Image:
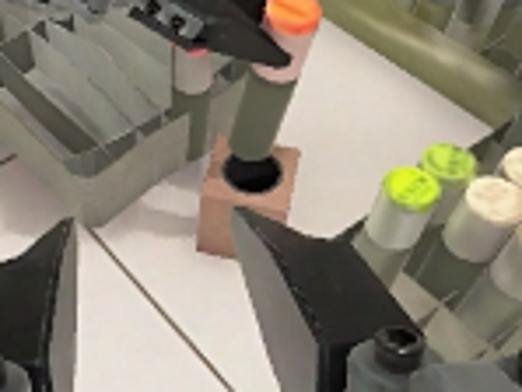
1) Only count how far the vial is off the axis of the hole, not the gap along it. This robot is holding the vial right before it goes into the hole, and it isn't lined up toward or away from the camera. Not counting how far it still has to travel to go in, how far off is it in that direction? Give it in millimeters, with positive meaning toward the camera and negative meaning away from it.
-12.4 mm
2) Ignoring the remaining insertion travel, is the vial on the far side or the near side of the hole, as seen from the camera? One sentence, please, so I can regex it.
It is on the far side.
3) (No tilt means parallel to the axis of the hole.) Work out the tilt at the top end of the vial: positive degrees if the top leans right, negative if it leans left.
+6°
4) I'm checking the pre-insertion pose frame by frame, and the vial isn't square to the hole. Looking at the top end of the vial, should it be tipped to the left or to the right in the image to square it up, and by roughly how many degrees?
To the left, about 6°
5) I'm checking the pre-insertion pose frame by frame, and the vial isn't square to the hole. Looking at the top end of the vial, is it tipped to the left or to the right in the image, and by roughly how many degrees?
To the right, about 6°
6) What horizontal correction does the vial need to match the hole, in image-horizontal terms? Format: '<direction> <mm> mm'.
right 3.2 mm
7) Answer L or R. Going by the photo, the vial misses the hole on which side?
L
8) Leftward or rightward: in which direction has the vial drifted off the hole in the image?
Leftward
